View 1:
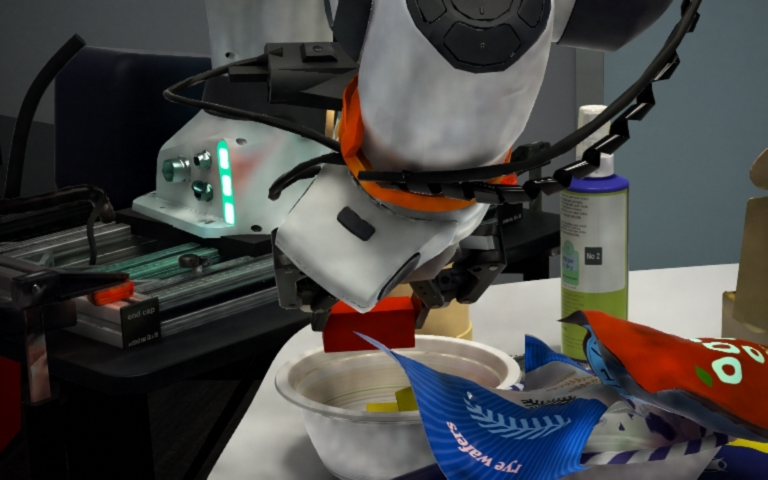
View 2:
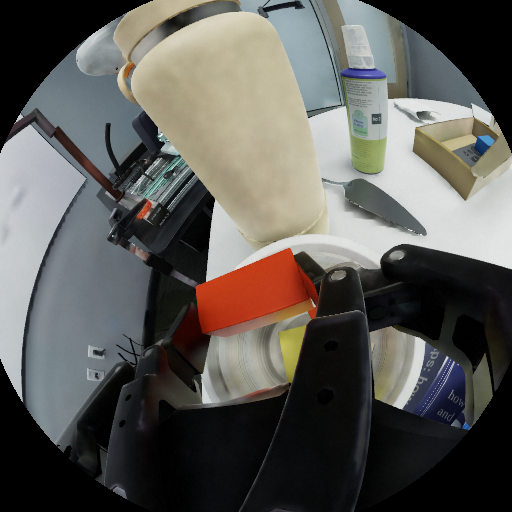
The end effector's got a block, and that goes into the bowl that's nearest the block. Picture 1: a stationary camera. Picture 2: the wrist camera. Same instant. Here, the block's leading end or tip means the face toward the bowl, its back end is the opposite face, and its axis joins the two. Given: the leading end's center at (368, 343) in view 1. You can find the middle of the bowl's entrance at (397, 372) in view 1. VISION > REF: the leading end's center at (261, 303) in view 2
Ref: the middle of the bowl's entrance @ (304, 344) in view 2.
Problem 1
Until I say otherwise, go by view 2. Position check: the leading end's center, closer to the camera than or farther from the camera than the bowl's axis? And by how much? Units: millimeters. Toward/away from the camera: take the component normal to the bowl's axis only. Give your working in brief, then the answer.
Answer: View 2: leading end at (261, 303), bowl at (304, 344)
View 1: leading end at (368, 343), bowl at (397, 372)
Let g be the gap along the axis, d the offset away from view 2's camera, and s the offset downward in view 2
s ≈ -11.2 mm
In view 2 it looks 28.8 mm out along the axis: 0.14 g + 0.93 d + 0.33 s = 28.8
In view 1 it looks 19.5 mm out along the axis: 0.94 g + 0.21 d - 0.26 s = 19.5
Solving: g = 10.2 mm, d = 33.4 mm
So: farther, 33.4 mm
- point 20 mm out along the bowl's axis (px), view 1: (396, 342)
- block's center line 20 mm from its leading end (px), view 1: (367, 314)
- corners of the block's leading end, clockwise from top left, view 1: (322, 339), (410, 334), (415, 348), (324, 353)
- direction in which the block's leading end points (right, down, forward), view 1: [0.03, 0.97, 0.26]
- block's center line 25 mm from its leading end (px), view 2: (245, 292)
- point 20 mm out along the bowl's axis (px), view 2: (298, 344)
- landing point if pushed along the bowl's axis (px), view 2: (267, 307)
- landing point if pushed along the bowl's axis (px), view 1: (368, 358)
